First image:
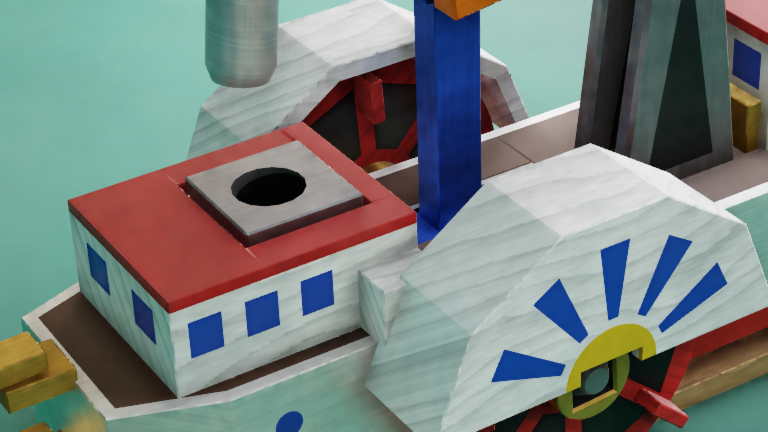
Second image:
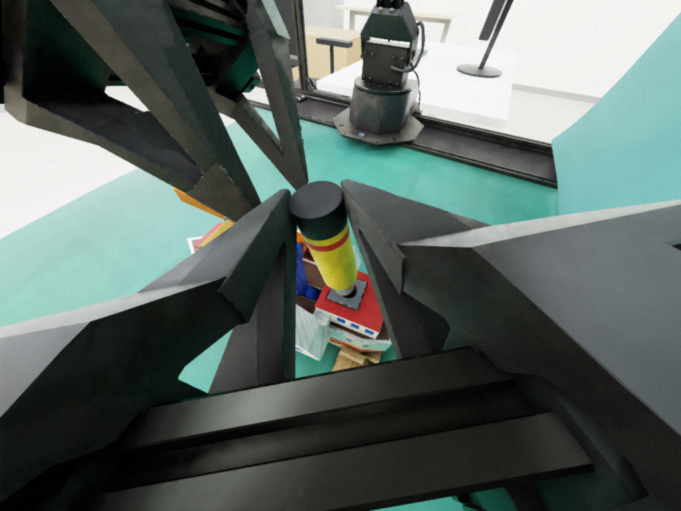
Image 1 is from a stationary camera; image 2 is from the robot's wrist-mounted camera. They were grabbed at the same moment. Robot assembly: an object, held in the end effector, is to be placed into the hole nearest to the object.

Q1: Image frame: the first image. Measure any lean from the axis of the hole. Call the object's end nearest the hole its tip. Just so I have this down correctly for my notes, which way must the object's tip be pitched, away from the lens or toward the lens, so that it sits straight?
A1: Away

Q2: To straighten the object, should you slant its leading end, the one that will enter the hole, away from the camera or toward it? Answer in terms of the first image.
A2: away

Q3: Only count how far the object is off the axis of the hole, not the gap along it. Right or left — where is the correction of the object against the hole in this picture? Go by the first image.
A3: Right

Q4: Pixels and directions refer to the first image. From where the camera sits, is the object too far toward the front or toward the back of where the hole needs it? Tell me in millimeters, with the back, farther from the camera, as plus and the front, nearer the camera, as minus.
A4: +8.5 mm

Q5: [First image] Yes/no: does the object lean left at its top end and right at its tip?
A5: no

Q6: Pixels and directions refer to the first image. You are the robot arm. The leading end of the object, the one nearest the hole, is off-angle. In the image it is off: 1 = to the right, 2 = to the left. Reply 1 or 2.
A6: 2

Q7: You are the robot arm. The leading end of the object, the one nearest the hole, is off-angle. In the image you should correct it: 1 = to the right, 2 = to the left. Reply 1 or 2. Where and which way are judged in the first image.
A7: 1
